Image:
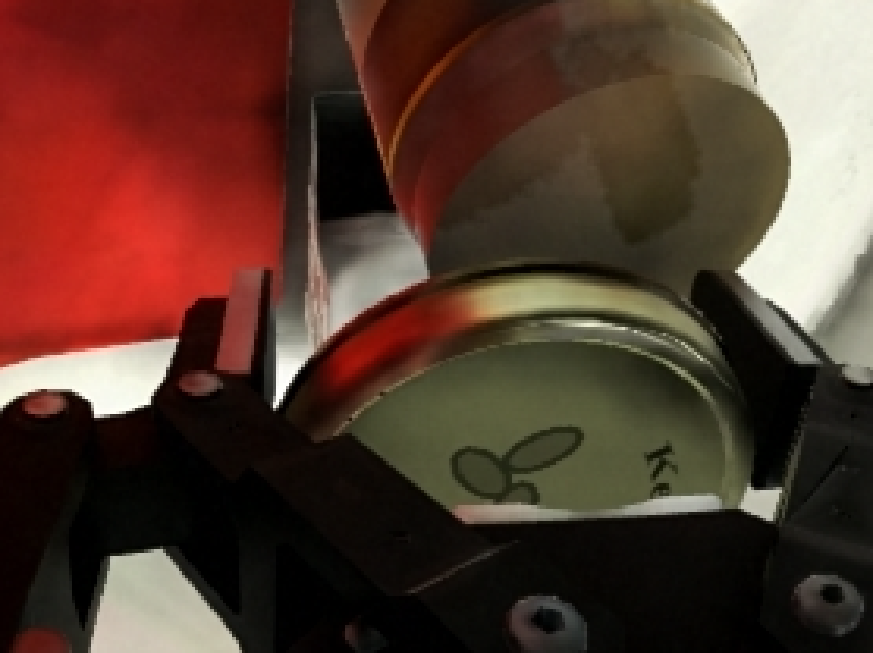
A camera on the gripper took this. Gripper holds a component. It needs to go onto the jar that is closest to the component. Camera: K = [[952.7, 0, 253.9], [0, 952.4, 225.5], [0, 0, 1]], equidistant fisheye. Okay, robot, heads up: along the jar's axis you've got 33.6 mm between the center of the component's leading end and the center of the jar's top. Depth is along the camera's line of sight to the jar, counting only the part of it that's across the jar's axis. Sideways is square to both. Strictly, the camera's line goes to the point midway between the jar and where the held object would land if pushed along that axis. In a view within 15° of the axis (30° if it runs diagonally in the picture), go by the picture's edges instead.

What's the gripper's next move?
Tilt the component's rear end 19° further from the camera, pivoting on its leading end. Move the component 29.6 mm to the right. Then guide it straight on.
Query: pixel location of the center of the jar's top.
(617, 230)
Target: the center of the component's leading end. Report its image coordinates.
(508, 465)
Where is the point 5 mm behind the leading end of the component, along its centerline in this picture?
(513, 488)
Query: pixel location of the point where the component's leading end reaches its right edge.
(735, 377)
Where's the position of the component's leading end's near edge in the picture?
(422, 279)
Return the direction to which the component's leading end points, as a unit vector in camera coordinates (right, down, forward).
[0.04, -0.49, 0.87]
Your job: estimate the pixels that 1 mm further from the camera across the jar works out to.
3.5
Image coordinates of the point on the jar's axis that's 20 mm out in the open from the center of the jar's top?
(659, 323)
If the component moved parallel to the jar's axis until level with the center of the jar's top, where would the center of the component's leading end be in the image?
(460, 296)
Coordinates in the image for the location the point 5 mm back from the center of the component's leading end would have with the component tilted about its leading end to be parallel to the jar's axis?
(515, 493)
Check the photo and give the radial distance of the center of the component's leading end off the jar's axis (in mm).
29.7 mm
